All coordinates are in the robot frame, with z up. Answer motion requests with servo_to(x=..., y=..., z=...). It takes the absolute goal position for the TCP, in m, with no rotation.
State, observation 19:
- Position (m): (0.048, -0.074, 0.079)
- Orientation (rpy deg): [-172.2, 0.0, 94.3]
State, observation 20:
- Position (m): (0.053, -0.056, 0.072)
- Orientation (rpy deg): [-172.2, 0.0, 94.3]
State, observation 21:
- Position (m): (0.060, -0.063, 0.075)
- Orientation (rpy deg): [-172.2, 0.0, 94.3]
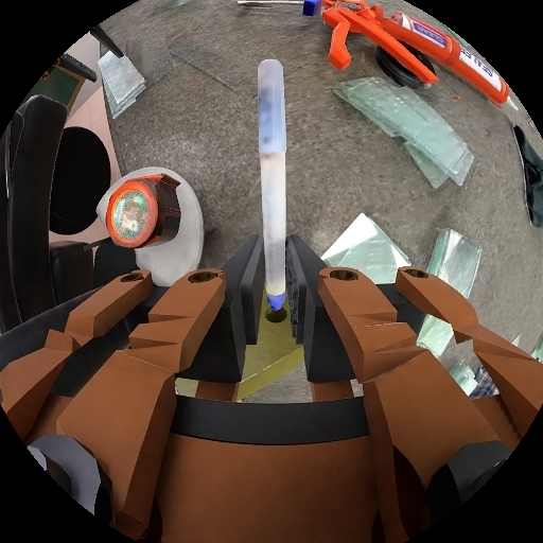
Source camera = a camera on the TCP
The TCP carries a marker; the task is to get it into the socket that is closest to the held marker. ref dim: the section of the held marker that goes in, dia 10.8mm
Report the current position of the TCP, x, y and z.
(0.060, -0.063, 0.075)

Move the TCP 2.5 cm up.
servo_to(x=0.060, y=-0.063, z=0.100)

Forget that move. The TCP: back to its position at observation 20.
servo_to(x=0.053, y=-0.056, z=0.072)
